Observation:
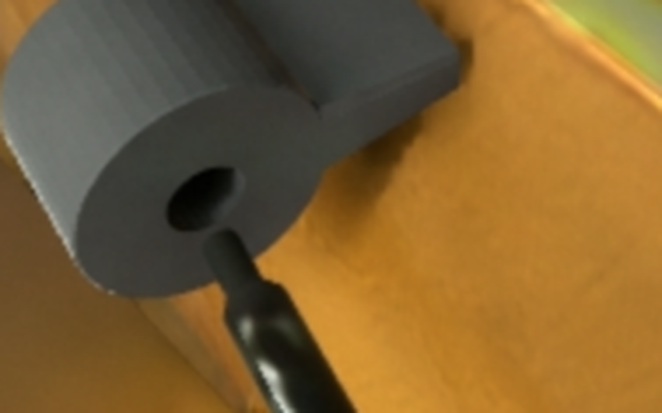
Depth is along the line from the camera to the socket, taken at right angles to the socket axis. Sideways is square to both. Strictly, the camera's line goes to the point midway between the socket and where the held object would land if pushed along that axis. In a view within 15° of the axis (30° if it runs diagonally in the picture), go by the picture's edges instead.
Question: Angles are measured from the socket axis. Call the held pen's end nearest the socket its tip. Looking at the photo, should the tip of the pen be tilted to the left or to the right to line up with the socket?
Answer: To the left.
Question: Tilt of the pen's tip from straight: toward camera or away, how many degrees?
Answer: Away, 5.1°
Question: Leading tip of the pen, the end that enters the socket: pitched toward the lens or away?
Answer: Away
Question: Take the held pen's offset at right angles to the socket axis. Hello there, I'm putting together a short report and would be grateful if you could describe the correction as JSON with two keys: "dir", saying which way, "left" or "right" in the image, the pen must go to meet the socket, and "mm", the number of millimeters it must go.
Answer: {"dir": "right", "mm": 2}
